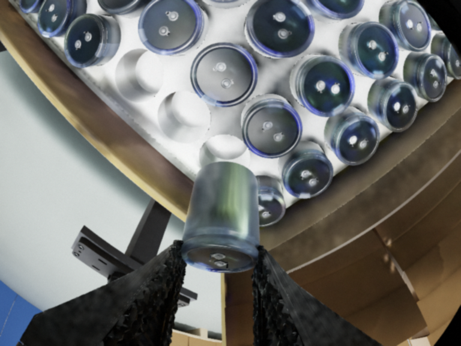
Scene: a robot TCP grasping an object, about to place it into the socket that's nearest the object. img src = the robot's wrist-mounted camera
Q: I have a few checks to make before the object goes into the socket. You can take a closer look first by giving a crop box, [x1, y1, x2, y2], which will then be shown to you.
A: [140, 80, 330, 270]
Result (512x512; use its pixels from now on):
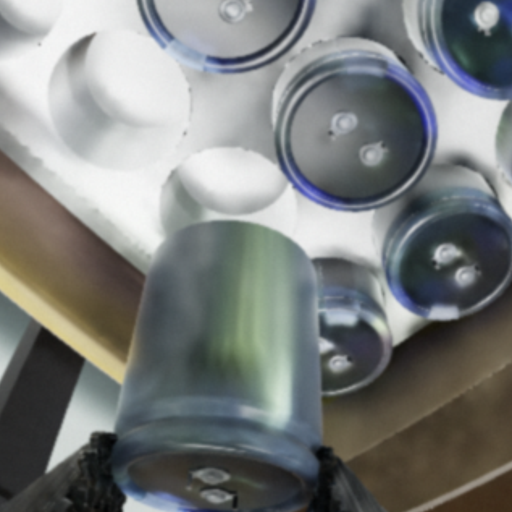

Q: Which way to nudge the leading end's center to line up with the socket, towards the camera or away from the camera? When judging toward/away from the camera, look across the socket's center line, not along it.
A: away

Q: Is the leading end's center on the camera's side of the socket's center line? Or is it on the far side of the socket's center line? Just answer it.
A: camera's side

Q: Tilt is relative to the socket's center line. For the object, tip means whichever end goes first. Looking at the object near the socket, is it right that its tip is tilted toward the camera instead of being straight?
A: Yes

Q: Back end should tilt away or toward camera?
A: toward

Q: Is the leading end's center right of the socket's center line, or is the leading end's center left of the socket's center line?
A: right

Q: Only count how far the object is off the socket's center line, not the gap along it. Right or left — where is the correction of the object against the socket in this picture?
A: Left

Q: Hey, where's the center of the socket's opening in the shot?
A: [227, 213]

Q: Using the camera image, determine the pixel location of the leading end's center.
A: [232, 279]

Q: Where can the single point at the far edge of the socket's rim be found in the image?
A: [220, 270]

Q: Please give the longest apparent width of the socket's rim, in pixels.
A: 139 px

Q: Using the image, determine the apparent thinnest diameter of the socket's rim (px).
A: 121 px

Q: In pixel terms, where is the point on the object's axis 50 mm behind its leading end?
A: [213, 490]

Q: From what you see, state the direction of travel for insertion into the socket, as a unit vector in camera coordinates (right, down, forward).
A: [0.04, -0.54, 0.84]

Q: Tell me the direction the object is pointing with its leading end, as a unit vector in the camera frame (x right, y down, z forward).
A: [0.05, -0.71, 0.71]

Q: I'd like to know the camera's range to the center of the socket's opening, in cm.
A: 15.5 cm

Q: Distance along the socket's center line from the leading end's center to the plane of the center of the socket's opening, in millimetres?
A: 33.9 mm

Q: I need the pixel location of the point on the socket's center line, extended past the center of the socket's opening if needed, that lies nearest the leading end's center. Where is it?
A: [217, 284]

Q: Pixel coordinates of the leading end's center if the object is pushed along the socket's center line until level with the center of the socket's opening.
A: [239, 208]

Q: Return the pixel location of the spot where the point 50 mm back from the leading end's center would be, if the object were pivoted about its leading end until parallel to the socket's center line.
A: [212, 462]
